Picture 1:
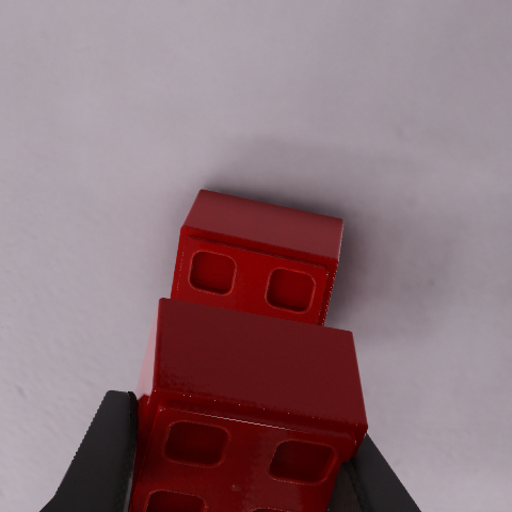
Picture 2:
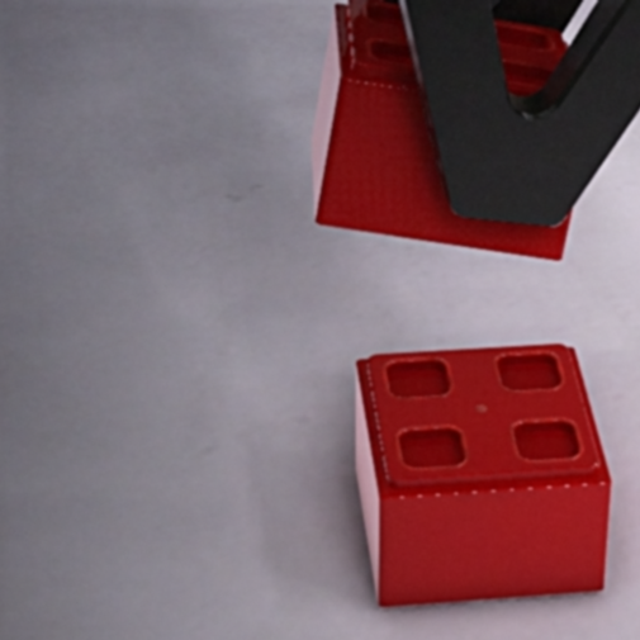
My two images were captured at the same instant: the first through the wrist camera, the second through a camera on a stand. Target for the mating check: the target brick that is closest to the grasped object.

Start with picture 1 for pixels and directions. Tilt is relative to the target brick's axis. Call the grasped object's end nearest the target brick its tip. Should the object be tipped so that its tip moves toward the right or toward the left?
Its tip should move toward the right.

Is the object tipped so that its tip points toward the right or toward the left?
Its tip points toward the left.

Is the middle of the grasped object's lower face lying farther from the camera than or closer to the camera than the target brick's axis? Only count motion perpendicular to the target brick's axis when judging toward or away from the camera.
Closer

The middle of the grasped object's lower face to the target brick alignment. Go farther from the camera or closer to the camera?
Farther

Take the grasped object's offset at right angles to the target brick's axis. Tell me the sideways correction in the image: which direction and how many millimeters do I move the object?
Left, 1.5 mm

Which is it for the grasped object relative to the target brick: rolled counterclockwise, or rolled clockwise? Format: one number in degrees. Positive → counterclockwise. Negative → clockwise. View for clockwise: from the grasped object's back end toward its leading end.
-5

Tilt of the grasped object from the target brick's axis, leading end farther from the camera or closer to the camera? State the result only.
Closer

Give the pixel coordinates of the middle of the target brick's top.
(244, 315)

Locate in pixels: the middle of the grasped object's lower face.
(234, 382)

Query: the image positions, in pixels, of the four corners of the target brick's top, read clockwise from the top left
(184, 236), (330, 268), (302, 391), (165, 358)

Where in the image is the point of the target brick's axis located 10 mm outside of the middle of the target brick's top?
(236, 341)

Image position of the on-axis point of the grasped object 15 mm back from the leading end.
(235, 455)

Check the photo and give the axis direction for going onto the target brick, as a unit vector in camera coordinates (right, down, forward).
[0.24, -0.37, 0.90]

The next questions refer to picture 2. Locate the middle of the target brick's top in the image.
(481, 408)

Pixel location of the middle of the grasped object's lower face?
(433, 199)

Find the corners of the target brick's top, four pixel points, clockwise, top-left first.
(364, 352), (568, 340), (602, 466), (387, 481)

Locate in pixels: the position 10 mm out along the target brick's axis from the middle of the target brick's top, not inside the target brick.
(483, 348)

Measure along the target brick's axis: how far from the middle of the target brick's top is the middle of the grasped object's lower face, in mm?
32.8 mm

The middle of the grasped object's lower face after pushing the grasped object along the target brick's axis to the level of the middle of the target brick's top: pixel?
(429, 402)

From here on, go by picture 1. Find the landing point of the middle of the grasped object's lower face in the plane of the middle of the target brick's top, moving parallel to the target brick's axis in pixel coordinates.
(260, 287)

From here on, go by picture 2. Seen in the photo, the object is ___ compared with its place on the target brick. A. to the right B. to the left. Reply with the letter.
B

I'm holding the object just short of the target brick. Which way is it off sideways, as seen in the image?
Left.

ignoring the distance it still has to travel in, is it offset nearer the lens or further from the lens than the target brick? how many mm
further from the lens, 1.0 mm

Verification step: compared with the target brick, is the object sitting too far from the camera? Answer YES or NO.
YES

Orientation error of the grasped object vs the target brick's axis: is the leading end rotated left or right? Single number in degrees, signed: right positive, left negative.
-9

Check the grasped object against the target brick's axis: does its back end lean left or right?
Right
